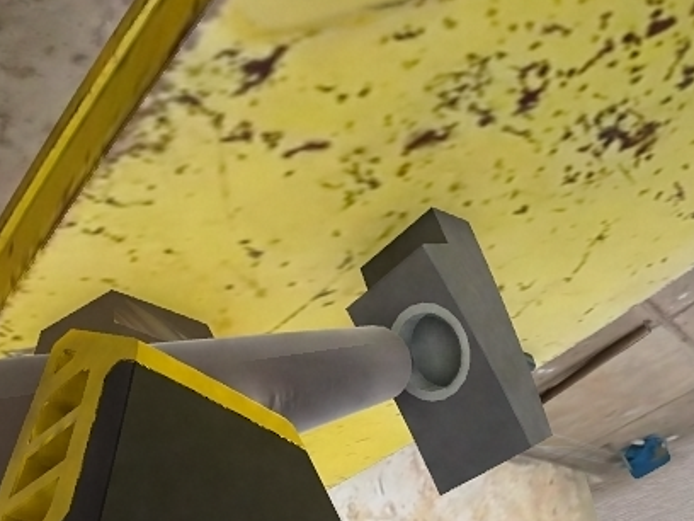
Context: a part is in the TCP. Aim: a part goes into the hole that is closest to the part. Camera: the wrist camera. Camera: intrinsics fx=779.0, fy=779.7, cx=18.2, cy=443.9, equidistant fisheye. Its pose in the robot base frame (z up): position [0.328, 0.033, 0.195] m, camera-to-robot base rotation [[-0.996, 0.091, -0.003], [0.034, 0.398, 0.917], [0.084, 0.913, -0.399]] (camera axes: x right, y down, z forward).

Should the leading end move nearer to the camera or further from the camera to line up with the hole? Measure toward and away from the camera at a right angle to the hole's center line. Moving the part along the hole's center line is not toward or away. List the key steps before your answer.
Leading end at (376, 364), hole at (427, 352)
Gap along the axis ≈ 8.7 mm
Pushed straight in, it lands at (387, 361)
Its miss has a component of 41.3 px further from the camera
Scale that way ≈ 2.08 px/mm
Offset = 41.3 / 2.08 = 19.9 mm
Answer: nearer
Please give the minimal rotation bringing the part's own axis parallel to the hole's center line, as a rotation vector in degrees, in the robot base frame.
[-2, 6, 16]
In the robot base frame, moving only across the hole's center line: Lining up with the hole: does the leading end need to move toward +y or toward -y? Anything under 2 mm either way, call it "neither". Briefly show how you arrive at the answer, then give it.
Move toward the bottom of the picture ≈ 0.1 mm, along [-0.14, 0.39, 0.91]
Move further from the camera ≈ -19.8 mm, along [0.47, 0.84, -0.29]
y: 0.1 × 0.39 + -19.8 × 0.84 = -16.6 mm
Answer: -y
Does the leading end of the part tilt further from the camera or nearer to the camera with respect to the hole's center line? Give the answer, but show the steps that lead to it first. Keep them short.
If it were straight, the part would be seen about 35° from end-on
It's seen about 18° from end-on
Its back end leans 35 - 18 = 17° nearer to the camera, so its leading end points further from the camera
Answer: further
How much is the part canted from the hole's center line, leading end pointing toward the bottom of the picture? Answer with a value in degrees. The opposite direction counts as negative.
0
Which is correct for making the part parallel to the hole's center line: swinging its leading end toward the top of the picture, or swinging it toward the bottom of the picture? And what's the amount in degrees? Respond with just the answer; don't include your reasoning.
0°
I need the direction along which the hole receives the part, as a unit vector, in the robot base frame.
[-0.87, 0.39, -0.30]
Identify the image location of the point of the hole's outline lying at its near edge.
(460, 344)
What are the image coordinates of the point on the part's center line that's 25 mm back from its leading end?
(356, 368)
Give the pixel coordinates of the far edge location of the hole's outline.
(396, 359)
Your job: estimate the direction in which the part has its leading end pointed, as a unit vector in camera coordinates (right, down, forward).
[0.69, -0.15, 0.71]
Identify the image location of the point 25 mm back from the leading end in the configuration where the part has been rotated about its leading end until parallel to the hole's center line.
(339, 372)
